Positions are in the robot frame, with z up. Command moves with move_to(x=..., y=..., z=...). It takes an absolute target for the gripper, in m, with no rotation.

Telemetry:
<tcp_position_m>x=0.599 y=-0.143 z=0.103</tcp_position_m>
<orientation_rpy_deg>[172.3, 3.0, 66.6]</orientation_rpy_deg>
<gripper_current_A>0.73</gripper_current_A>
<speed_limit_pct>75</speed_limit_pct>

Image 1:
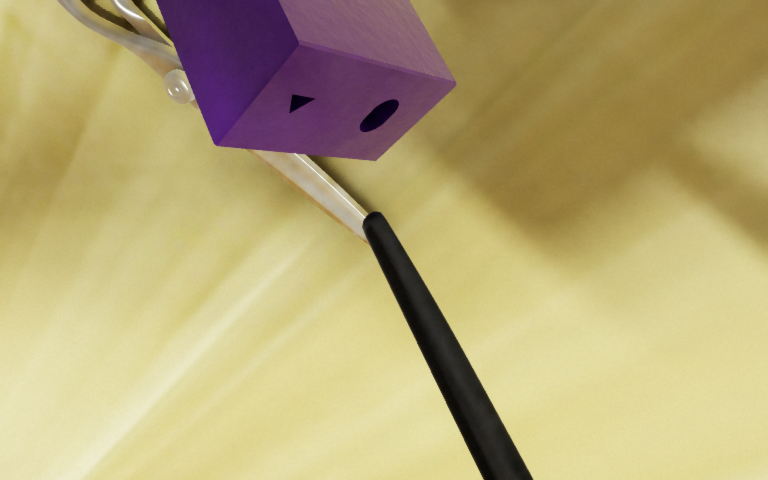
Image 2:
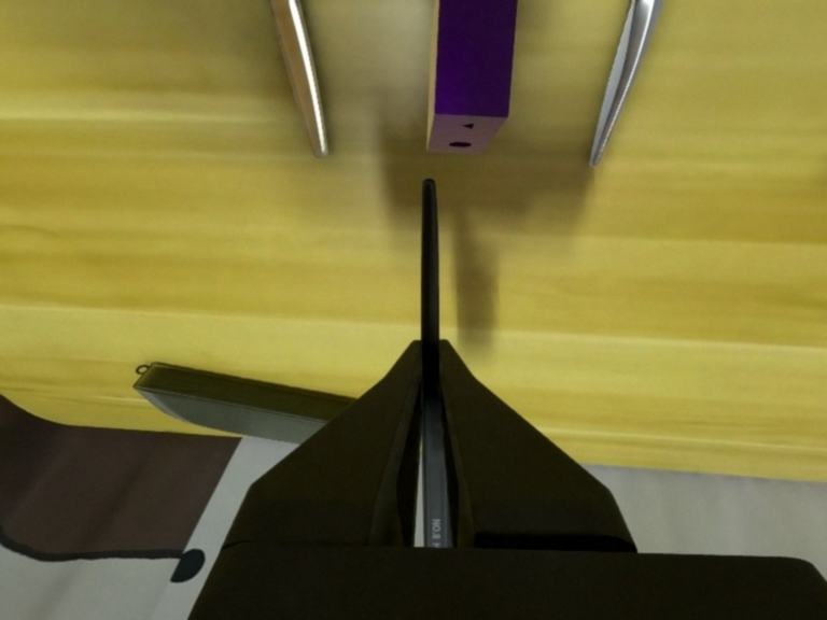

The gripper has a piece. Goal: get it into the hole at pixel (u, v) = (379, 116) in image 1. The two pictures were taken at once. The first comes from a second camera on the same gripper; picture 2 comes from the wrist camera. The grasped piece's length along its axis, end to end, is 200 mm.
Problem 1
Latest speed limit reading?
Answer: 75%
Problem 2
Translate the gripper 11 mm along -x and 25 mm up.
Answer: move_to(x=0.588, y=-0.143, z=0.128)
